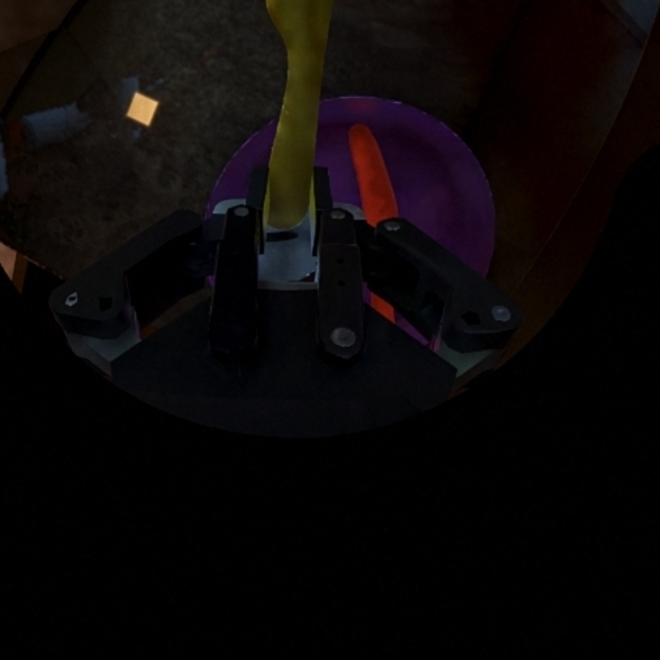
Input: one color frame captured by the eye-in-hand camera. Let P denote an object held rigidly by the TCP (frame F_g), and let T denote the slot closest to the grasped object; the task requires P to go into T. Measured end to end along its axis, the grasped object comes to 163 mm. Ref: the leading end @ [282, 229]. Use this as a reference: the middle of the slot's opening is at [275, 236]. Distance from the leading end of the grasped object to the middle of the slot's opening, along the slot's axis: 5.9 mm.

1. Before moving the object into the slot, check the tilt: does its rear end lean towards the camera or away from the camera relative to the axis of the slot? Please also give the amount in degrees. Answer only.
towards, 1°

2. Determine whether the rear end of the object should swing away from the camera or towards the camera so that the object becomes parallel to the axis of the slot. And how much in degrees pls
away, 1°

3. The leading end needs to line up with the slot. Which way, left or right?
left

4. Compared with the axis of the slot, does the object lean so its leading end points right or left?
left

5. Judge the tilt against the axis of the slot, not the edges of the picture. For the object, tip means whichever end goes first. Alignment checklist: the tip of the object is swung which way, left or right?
left
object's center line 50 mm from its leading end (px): [290, 149]
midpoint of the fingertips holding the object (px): [288, 186]
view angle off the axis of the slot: 40°
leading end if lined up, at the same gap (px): [274, 229]
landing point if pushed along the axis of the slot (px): [282, 236]
